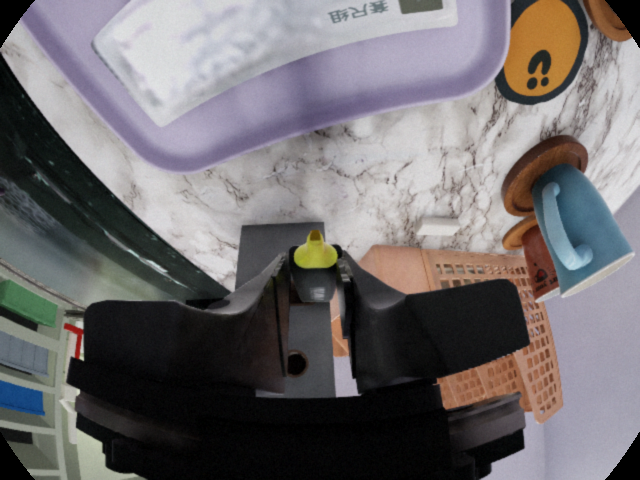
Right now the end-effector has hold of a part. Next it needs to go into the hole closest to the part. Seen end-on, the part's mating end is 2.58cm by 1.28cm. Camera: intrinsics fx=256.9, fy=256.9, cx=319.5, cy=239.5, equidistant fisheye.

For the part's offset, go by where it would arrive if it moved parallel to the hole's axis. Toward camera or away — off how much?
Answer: 4.3 mm toward the camera.

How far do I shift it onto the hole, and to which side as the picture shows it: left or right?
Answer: 18.1 mm to the left

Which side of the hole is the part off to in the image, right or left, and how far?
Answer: Right, 18.1 mm

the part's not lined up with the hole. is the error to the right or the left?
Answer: to the right

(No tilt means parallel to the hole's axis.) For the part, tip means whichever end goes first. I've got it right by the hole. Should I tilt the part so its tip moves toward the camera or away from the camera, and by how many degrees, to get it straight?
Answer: Tip toward the camera, 3°

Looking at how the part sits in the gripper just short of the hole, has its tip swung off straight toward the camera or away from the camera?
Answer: Its tip has swung 3° away from the camera.
